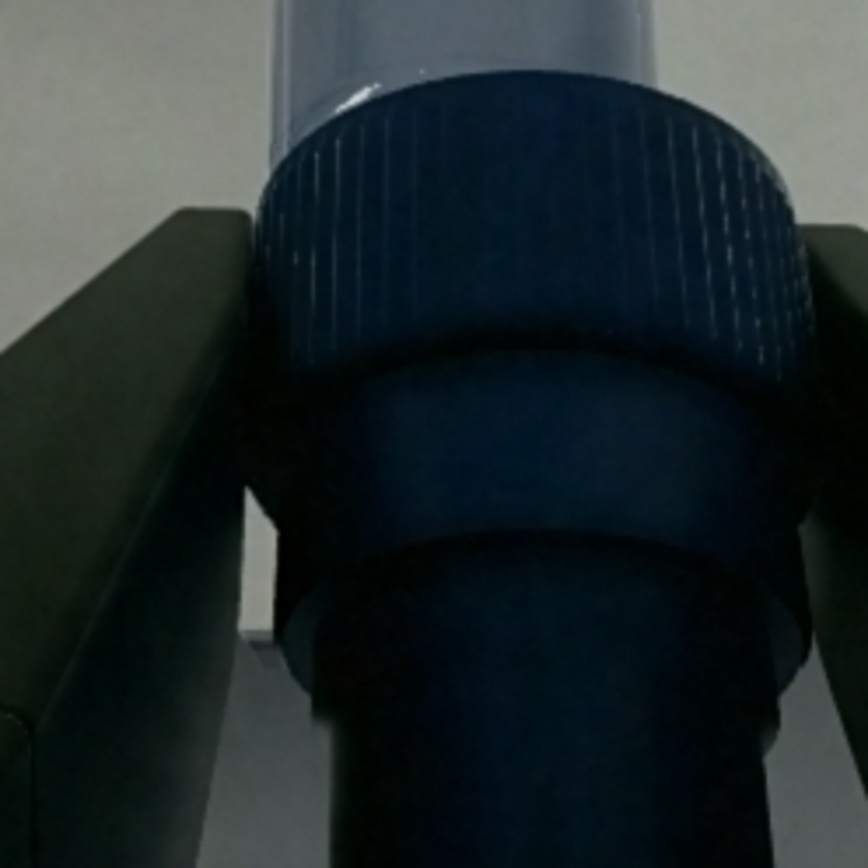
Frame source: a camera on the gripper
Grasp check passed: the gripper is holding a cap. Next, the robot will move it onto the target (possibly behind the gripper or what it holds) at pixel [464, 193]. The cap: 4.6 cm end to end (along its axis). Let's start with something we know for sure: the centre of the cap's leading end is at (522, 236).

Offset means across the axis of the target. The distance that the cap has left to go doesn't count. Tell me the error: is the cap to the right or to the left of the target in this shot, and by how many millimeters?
To the right, 2.9 millimeters
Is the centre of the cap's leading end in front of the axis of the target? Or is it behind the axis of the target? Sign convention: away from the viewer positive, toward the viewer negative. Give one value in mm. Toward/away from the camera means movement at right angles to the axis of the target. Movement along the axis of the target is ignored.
2.6
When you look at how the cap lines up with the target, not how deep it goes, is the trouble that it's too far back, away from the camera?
Yes
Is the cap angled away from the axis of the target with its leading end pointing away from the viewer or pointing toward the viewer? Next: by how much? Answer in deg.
away, 1°
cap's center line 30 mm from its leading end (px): (548, 849)
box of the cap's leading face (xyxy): [255, 66, 795, 380]
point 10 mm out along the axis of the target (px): (467, 368)
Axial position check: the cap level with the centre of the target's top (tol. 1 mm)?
yes
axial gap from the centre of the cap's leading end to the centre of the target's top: 0.9 mm
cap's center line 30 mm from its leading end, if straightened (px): (549, 855)
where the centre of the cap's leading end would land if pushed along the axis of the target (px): (521, 221)
